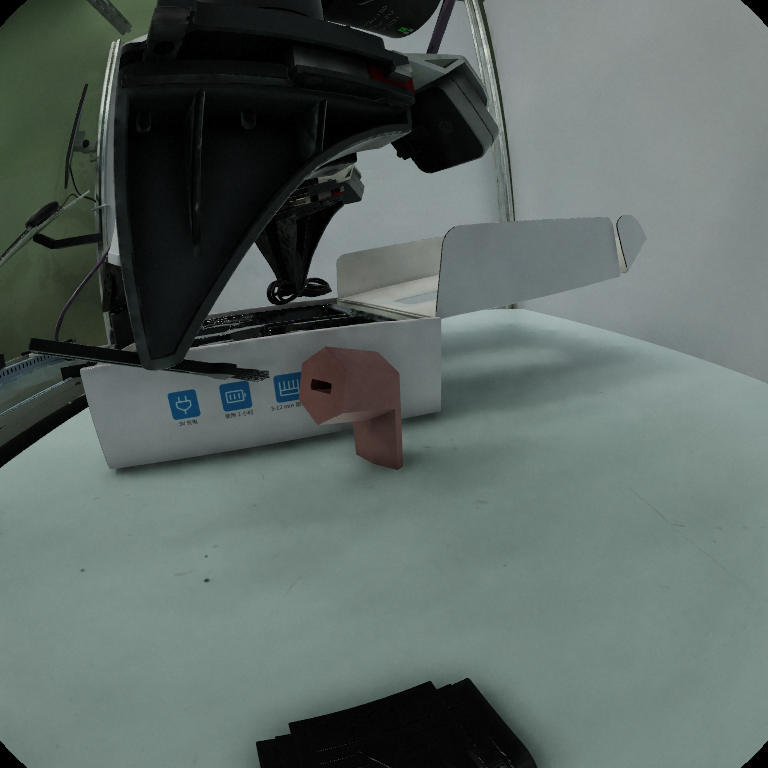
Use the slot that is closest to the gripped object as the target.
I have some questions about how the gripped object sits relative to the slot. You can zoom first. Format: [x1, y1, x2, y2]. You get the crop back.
[140, 280, 380, 520]
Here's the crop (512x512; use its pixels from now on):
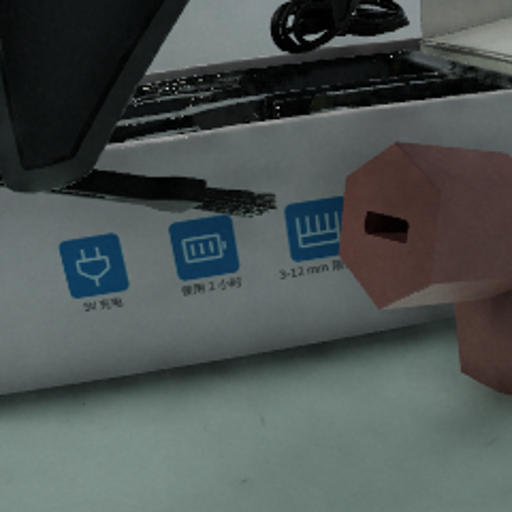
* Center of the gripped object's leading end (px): x=267, y=206
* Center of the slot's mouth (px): x=385, y=226
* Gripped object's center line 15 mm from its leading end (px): x=179, y=195
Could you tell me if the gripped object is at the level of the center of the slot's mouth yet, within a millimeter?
No
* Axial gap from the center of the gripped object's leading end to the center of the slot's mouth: 27.9 mm
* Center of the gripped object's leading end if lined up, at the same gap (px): x=258, y=227
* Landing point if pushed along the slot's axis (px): x=395, y=208
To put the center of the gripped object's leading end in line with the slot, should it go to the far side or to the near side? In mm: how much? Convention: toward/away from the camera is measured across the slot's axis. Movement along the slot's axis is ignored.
2.9 mm to the far side
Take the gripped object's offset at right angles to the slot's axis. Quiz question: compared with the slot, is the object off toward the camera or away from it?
Toward it
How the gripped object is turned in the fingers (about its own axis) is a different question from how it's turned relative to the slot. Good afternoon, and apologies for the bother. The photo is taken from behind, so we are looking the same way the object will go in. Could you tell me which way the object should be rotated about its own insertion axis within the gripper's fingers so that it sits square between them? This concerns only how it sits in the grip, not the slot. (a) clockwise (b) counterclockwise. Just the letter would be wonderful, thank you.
a
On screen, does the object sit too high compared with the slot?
Yes
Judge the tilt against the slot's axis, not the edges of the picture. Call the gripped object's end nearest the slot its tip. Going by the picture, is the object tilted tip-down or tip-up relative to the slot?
tip-down
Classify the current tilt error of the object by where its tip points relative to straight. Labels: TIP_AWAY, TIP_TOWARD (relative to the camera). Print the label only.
TIP_TOWARD
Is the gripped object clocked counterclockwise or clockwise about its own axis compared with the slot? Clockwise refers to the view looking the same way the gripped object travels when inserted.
Counterclockwise
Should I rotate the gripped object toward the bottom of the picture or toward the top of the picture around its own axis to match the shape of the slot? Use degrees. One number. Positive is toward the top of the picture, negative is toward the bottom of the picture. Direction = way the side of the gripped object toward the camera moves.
-15.0
